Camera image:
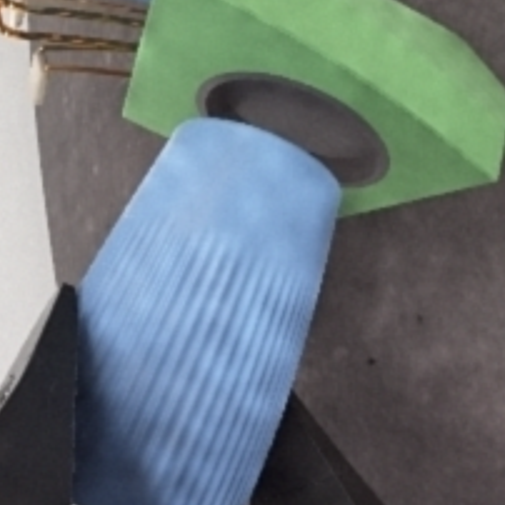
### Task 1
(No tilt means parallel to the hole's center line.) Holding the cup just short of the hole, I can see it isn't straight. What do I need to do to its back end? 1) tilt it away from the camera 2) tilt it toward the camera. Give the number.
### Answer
2
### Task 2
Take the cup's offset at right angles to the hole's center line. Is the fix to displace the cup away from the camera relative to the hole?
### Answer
Yes
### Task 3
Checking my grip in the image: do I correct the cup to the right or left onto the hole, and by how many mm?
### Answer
Right, 6.4 mm
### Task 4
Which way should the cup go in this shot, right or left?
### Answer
It should go right.
